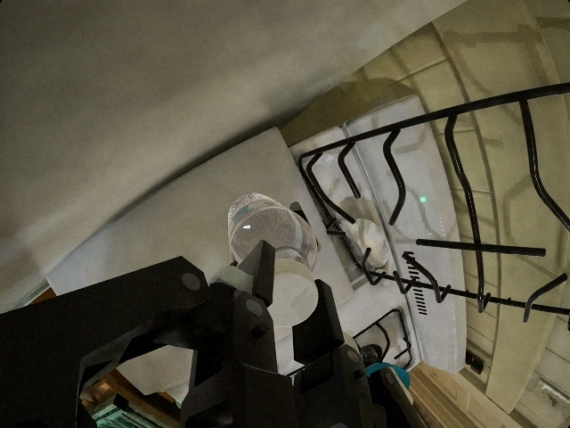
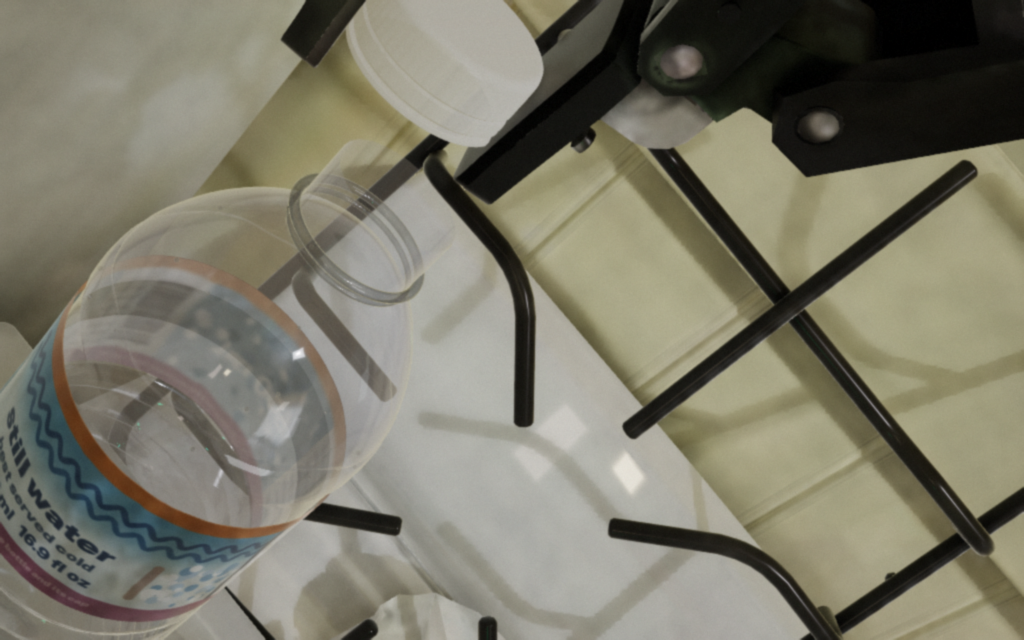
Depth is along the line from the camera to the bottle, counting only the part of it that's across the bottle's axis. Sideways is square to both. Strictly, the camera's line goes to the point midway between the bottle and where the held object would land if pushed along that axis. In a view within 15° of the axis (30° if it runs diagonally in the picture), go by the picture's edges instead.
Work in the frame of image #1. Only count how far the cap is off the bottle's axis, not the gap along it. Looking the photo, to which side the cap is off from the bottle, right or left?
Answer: Left
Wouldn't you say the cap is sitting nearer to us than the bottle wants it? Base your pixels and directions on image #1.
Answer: Yes
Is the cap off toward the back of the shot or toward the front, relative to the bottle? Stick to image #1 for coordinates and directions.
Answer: Toward the front
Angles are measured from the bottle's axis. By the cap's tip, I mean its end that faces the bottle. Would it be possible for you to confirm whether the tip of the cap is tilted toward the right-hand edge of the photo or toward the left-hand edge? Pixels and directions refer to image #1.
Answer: It is tilted toward the right-hand edge.
